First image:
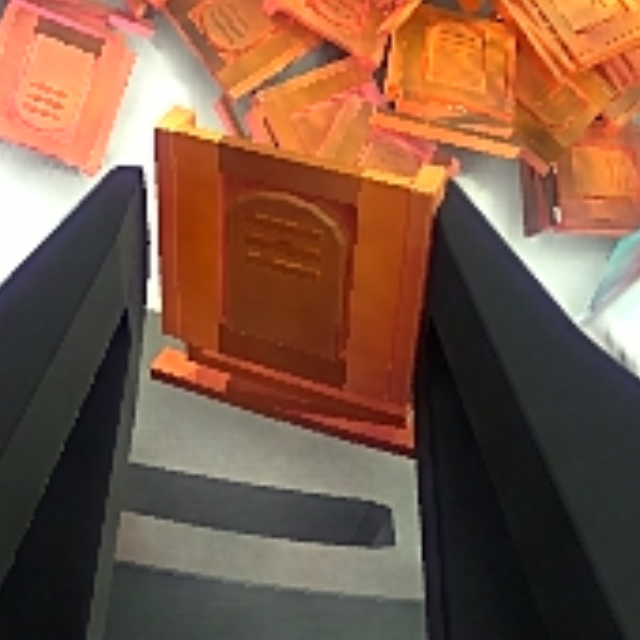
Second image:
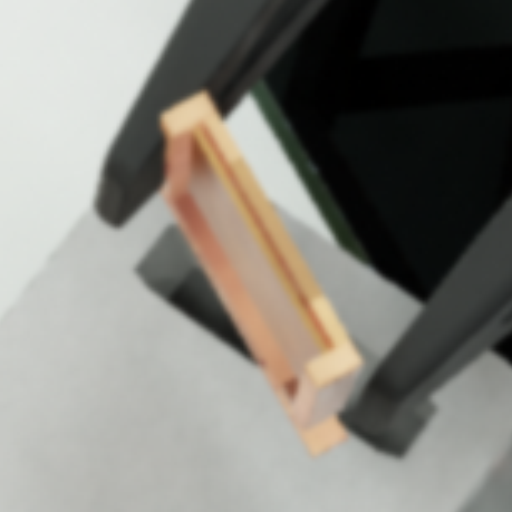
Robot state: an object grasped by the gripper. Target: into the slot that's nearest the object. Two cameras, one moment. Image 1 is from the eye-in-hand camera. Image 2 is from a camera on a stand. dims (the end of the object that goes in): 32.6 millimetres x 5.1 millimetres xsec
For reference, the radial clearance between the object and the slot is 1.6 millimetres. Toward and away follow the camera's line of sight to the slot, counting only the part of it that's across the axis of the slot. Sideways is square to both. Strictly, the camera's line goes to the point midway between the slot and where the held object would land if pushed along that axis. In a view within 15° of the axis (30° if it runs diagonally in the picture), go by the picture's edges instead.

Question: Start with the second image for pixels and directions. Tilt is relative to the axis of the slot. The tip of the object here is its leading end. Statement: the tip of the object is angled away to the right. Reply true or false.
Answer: false
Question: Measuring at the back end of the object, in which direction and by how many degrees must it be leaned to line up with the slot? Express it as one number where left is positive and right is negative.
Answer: +6°
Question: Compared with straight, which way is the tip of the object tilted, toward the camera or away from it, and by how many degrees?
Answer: Away from the camera, 11°
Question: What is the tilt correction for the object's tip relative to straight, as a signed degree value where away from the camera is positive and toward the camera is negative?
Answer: -11°
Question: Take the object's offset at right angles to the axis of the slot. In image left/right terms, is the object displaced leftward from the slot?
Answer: Yes
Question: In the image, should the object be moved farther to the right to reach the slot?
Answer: Yes
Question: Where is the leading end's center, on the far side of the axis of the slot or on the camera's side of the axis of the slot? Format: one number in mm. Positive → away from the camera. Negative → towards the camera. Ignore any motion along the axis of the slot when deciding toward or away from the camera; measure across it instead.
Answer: -1.1
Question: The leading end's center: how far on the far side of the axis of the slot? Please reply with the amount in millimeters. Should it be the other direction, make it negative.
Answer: -1.1
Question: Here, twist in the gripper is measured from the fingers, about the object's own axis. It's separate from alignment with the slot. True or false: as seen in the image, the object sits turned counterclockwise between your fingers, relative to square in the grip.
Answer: False
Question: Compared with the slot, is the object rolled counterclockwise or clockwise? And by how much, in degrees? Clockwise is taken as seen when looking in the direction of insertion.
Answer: Clockwise, 23°
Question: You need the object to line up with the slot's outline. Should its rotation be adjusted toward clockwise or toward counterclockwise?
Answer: It should be adjusted toward counterclockwise.
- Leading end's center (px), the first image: (285, 409)
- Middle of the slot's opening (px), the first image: (252, 509)
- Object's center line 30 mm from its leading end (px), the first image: (294, 199)
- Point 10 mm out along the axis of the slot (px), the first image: (272, 458)
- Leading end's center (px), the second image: (248, 307)
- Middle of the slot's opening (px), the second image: (283, 336)
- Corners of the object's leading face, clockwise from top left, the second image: (151, 178), (186, 159), (347, 439), (312, 459)
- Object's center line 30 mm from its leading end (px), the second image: (259, 250)
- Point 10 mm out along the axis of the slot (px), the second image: (270, 308)
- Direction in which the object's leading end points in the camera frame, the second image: [0.00, 0.31, 0.95]
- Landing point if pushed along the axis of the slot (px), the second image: (271, 354)
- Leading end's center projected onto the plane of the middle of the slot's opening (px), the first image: (252, 495)
